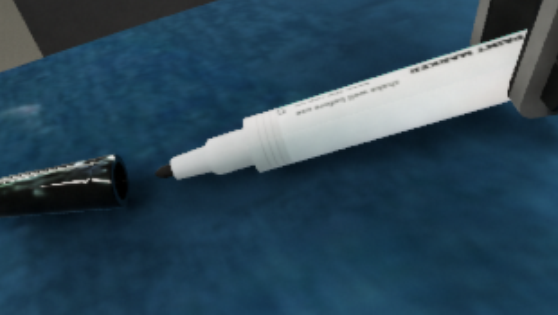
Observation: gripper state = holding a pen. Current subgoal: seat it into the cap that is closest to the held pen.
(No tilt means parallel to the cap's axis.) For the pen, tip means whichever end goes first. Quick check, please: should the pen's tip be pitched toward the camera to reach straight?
Yes
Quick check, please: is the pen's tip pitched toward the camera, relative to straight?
No
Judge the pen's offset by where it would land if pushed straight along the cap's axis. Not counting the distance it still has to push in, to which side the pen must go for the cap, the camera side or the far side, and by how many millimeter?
To the camera side, 3 mm.
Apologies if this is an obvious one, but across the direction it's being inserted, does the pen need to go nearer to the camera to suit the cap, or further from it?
nearer
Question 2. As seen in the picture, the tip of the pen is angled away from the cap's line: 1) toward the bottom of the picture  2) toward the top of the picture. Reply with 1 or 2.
1
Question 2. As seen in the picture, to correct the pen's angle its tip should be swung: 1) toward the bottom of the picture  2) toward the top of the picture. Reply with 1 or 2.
2
